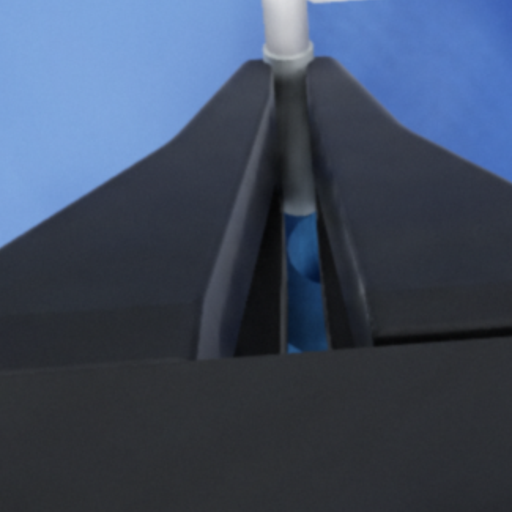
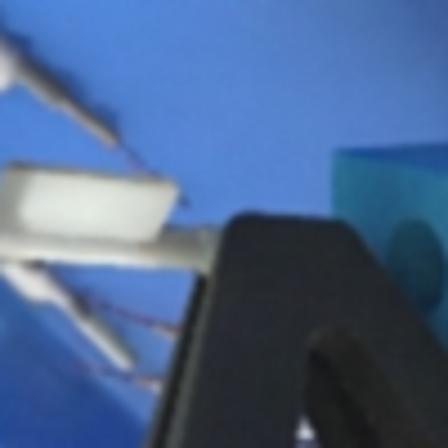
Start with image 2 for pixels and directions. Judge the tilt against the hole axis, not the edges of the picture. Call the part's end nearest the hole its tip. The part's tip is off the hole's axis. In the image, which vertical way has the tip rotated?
Down
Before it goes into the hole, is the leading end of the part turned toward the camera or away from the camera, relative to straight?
toward
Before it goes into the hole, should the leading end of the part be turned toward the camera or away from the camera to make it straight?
away
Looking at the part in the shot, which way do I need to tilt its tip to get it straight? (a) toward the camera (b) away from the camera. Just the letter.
b
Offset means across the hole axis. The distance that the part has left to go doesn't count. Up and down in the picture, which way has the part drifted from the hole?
Up
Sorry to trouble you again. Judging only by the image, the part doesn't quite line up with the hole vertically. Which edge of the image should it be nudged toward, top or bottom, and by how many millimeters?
Bottom, 2 mm
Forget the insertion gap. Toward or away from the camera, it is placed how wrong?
Too far away from the camera
